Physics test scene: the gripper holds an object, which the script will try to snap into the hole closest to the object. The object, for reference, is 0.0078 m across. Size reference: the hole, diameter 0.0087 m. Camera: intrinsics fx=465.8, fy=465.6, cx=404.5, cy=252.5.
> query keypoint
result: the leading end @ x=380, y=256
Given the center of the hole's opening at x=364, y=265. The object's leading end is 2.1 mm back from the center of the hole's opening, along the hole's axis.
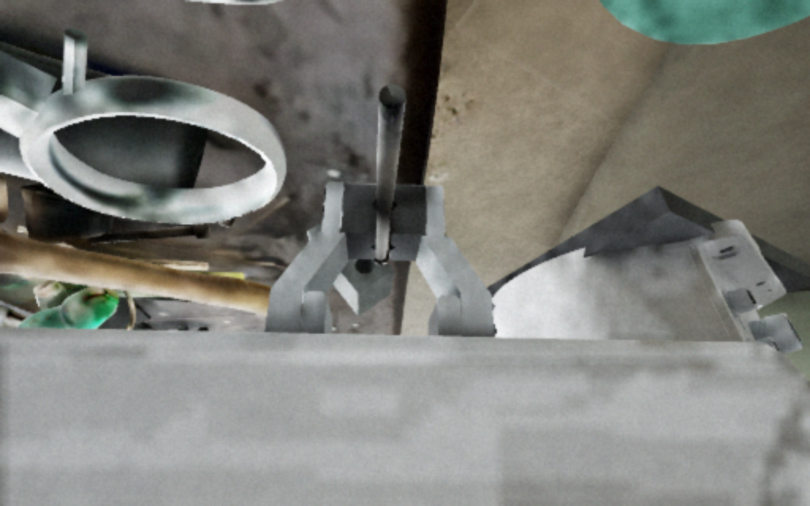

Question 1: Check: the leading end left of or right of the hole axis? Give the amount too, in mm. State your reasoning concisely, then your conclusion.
Leading end at x=380, y=256, hole at x=364, y=265
Gap along the axis ≈ 2.1 mm
Pushed straight in, it lands at x=380, y=259
Its miss has a component of 15.4 px right
Scale that way ≈ 2.23 px/mm
Offset = 15.4 / 2.23 = 6.9 mm
Answer: right, 6.9 mm
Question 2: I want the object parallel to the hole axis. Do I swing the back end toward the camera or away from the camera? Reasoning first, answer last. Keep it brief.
If it were straight, the object would be seen about 29° from end-on
It's seen about 12° from end-on
Its back end leans 29 - 12 = 17° toward the camera, so its leading end points away from the camera
Answer: away
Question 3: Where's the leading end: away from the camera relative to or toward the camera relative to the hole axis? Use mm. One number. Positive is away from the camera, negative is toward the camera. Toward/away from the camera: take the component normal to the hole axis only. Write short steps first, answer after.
Leading end at x=380, y=256, hole at x=364, y=265
Gap along the axis ≈ 2.1 mm
Pushed straight in, it lands at x=380, y=259
Its miss has a component of 6.6 px away from the camera
Scale that way ≈ 1.96 px/mm
Offset = 6.6 / 1.96 = 3.4 mm
Answer: 3.4
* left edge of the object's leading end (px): x=371, y=256
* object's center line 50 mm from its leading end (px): x=382, y=227
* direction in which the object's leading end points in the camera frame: [-0.07, 0.21, 0.98]
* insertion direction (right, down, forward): [-0.07, 0.49, 0.87]
